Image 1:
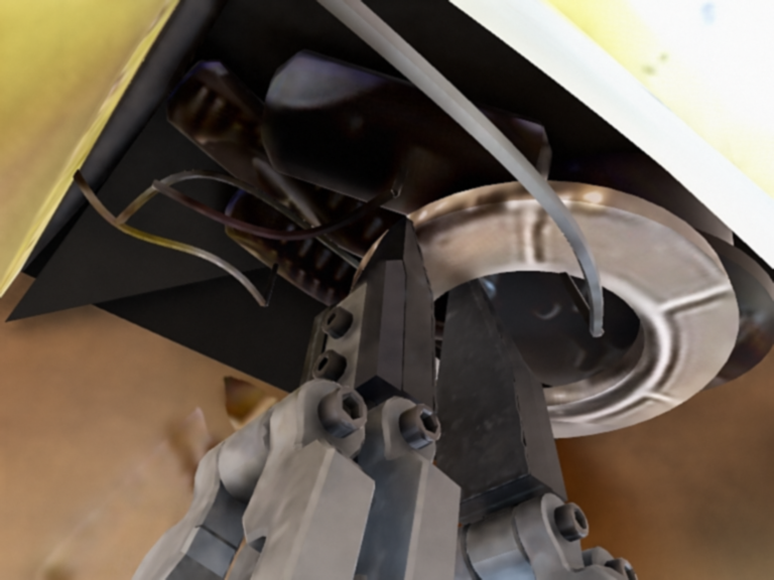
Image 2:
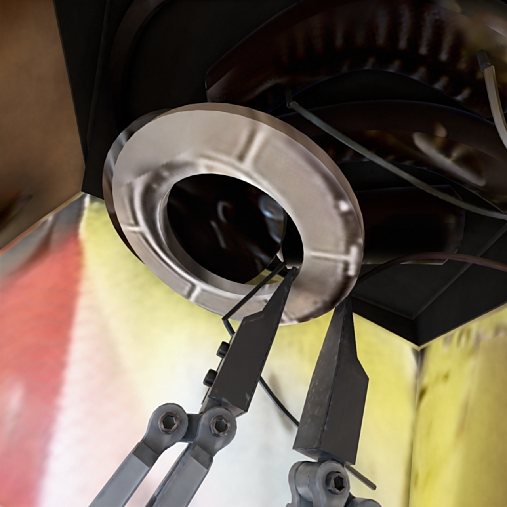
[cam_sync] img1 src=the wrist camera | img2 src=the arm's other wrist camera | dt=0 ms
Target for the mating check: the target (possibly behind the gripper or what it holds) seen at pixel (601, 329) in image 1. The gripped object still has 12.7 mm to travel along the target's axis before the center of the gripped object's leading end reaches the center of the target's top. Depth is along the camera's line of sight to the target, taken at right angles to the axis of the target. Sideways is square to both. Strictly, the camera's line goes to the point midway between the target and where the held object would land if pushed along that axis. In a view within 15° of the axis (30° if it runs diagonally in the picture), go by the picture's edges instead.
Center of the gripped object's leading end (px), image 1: (523, 329)
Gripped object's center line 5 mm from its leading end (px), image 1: (524, 343)
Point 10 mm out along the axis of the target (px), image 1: (599, 356)
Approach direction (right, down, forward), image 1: [0.29, -0.78, 0.55]
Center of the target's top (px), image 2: (189, 214)
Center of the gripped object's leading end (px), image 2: (233, 233)
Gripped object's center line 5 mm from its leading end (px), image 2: (229, 240)
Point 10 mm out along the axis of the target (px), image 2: (180, 224)
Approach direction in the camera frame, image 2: [0.24, -0.52, 0.82]
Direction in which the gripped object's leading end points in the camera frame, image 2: [0.32, -0.65, 0.69]
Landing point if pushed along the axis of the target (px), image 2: (242, 219)
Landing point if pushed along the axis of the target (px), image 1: (530, 295)

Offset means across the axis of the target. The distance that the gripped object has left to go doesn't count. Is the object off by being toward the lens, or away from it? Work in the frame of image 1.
Toward the lens, 13 mm.

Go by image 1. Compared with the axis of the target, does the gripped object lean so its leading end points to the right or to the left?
Left

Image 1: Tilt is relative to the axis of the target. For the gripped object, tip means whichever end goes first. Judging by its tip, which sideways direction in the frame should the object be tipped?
Right

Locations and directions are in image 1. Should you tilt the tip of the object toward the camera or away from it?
toward

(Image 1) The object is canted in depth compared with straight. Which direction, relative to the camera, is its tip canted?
Away from the camera

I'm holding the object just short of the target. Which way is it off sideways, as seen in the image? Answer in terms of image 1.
Left.
